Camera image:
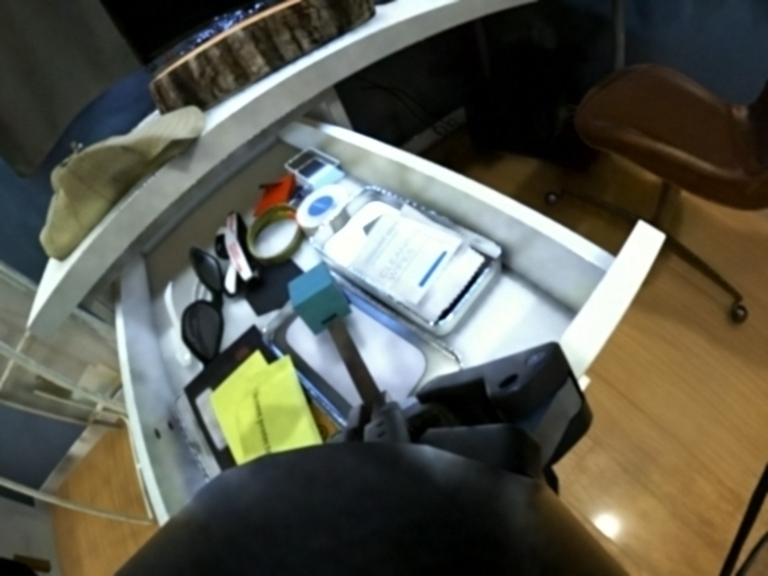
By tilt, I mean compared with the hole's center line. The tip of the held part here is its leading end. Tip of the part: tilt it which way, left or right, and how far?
5° to the right

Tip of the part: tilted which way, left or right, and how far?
5° to the left

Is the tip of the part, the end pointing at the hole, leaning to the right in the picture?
No

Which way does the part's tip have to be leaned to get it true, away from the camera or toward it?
Away

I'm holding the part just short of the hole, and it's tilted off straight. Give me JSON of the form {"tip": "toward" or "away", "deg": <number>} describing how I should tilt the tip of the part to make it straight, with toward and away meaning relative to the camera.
{"tip": "away", "deg": 24}

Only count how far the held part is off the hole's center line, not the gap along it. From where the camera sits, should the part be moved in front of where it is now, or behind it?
behind

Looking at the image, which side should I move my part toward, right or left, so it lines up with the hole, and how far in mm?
Left, 2.2 mm
